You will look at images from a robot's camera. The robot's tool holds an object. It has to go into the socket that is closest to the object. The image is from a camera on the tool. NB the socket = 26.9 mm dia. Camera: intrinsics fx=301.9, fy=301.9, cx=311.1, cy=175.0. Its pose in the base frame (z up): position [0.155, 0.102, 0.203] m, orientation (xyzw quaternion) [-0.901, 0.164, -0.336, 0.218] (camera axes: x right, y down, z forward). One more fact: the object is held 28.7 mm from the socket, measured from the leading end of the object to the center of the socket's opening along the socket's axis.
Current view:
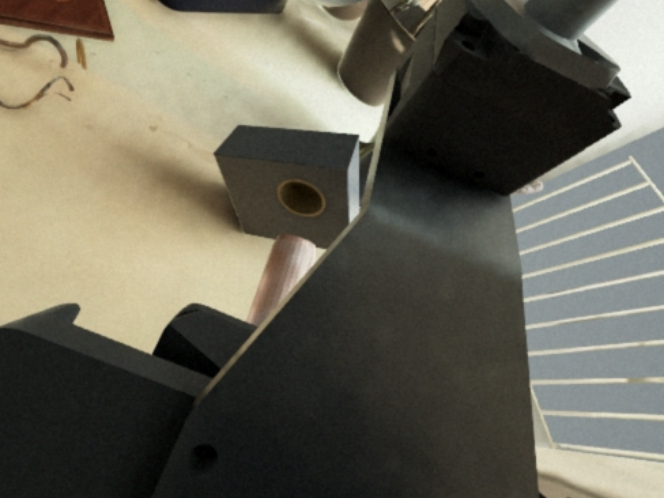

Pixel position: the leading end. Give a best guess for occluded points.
(296, 241)

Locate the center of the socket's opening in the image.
(300, 198)

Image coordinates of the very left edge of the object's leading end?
(277, 235)

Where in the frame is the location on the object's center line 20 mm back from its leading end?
(285, 279)

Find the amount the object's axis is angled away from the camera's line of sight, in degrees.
75

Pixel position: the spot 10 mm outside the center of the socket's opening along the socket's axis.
(295, 210)

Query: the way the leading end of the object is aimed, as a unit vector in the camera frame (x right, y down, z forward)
[0.25, -0.85, 0.47]

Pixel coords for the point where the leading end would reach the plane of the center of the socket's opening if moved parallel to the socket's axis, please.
(312, 203)

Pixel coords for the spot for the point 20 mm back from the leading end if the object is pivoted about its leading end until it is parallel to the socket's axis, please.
(283, 274)

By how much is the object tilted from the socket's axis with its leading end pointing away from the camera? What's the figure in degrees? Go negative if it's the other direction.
-17

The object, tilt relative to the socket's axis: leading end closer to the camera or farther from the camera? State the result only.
closer

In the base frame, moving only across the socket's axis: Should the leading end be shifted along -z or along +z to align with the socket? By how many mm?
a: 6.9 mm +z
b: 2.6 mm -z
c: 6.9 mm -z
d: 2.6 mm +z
b

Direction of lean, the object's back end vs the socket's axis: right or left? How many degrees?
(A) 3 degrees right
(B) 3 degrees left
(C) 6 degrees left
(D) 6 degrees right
D

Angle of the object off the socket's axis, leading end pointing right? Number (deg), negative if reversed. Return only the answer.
-6

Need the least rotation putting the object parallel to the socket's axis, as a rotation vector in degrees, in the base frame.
[-9, 11, -11]
